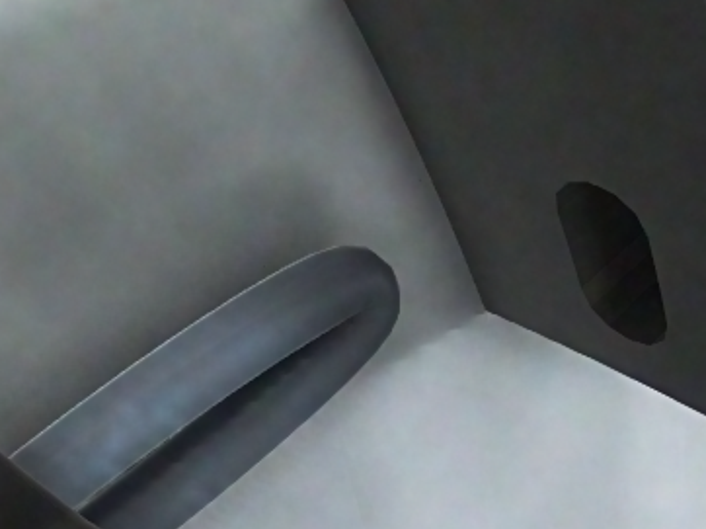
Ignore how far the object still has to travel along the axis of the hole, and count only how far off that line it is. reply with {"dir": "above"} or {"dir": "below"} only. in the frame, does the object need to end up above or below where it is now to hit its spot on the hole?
{"dir": "below"}
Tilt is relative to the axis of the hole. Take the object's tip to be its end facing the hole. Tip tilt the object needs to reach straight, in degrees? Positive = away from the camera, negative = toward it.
-4.1°
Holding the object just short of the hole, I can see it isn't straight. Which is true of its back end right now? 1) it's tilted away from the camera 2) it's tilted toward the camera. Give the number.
2
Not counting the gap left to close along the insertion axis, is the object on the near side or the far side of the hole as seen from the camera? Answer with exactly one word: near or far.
far
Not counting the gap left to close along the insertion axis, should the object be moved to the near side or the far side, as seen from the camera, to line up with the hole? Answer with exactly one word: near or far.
near
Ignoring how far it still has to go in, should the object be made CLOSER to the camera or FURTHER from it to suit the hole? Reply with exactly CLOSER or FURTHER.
CLOSER
